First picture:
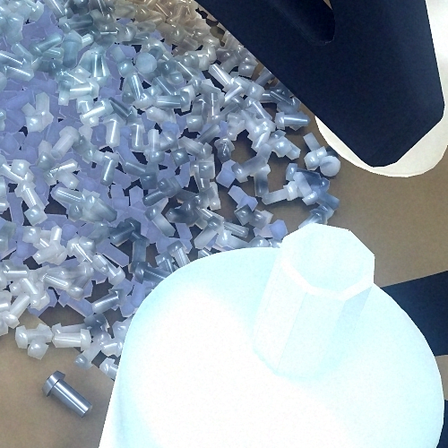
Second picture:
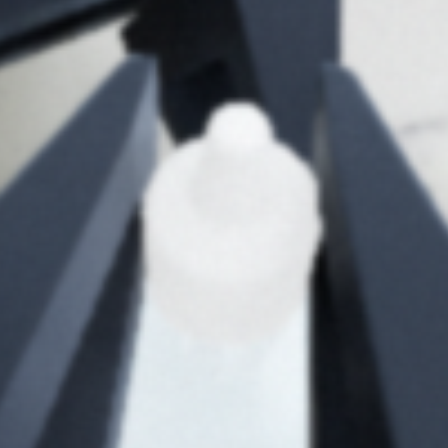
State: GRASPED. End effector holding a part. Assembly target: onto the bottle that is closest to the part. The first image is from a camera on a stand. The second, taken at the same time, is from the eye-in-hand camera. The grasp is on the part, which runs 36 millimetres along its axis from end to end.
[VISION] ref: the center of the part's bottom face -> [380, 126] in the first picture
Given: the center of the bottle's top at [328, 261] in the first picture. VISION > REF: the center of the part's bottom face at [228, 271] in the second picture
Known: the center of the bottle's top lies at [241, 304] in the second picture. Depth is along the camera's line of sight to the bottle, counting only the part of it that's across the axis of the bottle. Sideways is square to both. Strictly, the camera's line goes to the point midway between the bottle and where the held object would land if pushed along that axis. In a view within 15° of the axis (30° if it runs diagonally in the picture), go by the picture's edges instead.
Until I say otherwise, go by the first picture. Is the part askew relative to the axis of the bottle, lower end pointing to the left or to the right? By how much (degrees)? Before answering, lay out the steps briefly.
Lower end at [380, 126]
20 mm back along its center line: [436, 10]
If it were straight, that would be at [422, 13]
The difference has a component of 12.1 px to the right
At about 8.51 px/mm, that's 12.1 / 8.51 = 1.4 mm
Its rear end leans asin(1.4 / 20) = 4° that way, so its lower end points to the left
So: 4° left
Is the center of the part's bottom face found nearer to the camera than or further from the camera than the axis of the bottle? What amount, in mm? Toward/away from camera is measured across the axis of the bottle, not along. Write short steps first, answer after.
The first picture: lower end at [380, 126], bottle at [328, 261]
The second picture: lower end at [228, 271], bottle at [241, 304]
Let g be the gap along the axis, d the offset away from the first picture's camera, and s the offset to the right in the first picture
s ≈ 0.2 mm
In the first picture it looks 18.0 mm out along the axis: 0.66 g + 0.75 d = 18.0
In the second picture it looks 2.8 mm out along the axis: 0.32 g - 0.83 d + 0.45 s = 2.8
Solving: g = 21.5 mm, d = 5.0 mm
So: 5.0 mm further
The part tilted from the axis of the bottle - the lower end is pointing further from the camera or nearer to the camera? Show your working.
Lower end at [380, 126]
20 mm back along its center line: [436, 10]
If it were straight, that would be at [422, 13]
The difference has a component of 8.9 px further from the camera
At about 5.74 px/mm, that's 8.9 / 5.74 = 1.6 mm
Its rear end leans asin(1.6 / 20) = 5° that way, so its lower end points nearer to the camera
So: Nearer
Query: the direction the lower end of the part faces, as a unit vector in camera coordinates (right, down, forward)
[-0.22, 0.64, 0.74]
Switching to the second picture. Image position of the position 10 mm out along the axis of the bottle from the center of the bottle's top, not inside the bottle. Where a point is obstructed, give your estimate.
[251, 279]
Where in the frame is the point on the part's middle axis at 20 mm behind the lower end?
[228, 199]
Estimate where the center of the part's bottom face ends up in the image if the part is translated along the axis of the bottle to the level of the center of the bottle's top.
[209, 326]
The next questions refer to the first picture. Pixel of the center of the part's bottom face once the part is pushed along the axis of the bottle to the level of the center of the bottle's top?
[339, 235]
